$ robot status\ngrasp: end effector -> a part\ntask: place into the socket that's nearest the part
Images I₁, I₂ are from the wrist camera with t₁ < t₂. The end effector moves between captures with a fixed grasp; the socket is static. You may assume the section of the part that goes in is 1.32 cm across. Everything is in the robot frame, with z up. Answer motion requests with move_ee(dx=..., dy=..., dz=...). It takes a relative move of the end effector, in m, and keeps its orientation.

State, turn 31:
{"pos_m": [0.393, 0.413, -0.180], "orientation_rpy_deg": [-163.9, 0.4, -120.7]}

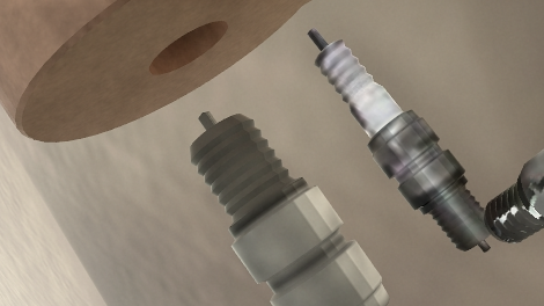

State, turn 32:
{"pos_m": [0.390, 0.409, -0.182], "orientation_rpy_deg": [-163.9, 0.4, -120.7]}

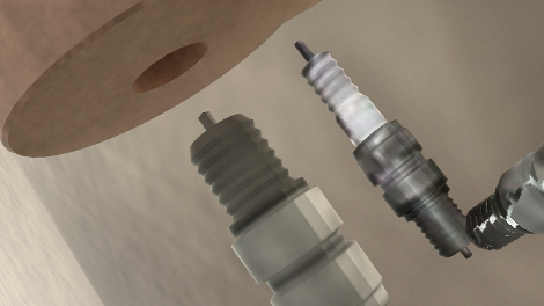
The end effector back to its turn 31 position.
move_ee(dx=0.003, dy=0.004, dz=0.002)
